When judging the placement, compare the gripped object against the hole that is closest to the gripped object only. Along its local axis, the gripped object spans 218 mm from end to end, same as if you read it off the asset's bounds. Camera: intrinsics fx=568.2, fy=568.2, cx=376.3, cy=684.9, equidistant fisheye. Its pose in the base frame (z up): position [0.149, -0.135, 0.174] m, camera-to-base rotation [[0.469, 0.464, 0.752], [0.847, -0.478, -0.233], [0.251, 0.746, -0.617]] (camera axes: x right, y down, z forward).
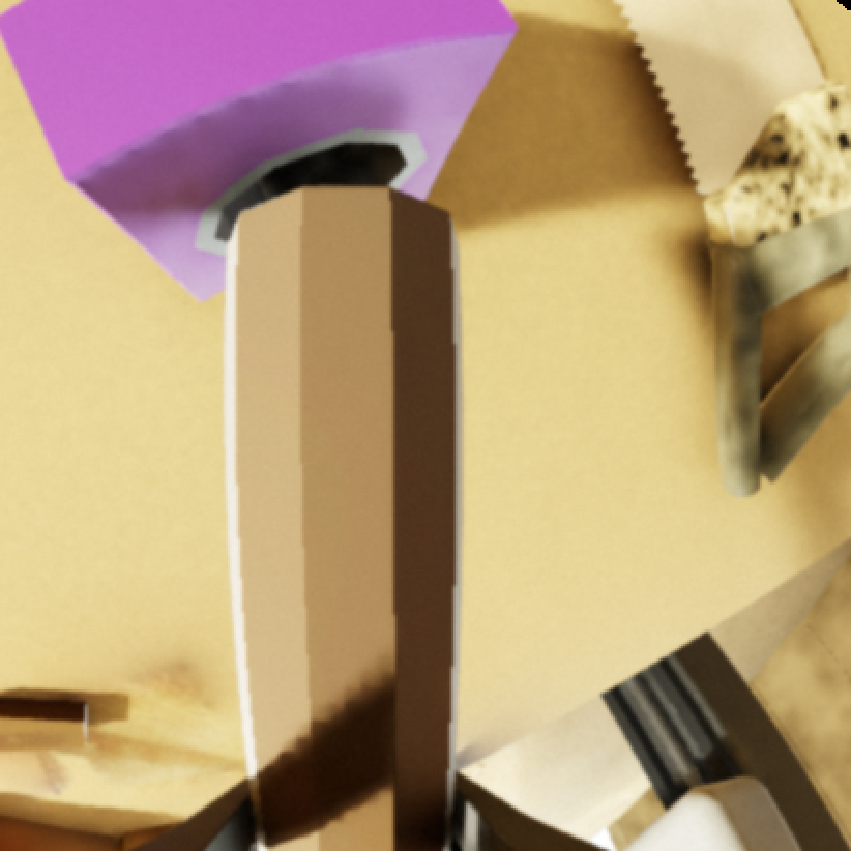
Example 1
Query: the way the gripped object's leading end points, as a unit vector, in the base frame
[-0.69, 0.52, -0.51]
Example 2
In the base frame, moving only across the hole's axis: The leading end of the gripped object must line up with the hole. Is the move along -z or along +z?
-z
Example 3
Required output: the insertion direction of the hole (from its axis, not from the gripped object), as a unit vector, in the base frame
[-0.89, 0.15, -0.44]
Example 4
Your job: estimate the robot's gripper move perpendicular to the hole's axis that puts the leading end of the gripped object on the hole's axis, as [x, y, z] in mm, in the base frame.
[6.1, -0.5, -12.7]
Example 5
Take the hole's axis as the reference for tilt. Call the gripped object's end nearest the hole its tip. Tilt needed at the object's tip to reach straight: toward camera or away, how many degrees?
Toward, 12°
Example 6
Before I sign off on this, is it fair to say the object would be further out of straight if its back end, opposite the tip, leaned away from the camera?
No
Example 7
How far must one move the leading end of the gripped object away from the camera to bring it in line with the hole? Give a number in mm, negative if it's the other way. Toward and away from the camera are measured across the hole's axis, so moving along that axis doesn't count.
14.0
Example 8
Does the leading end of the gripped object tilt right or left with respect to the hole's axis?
Right
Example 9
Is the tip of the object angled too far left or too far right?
Too far right
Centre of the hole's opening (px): [311, 196]
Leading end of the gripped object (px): [343, 236]
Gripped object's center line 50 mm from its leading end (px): [346, 542]
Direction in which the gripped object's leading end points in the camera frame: [-0.01, -0.95, -0.32]
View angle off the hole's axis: 68°
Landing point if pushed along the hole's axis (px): [306, 166]
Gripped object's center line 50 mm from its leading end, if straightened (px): [467, 511]
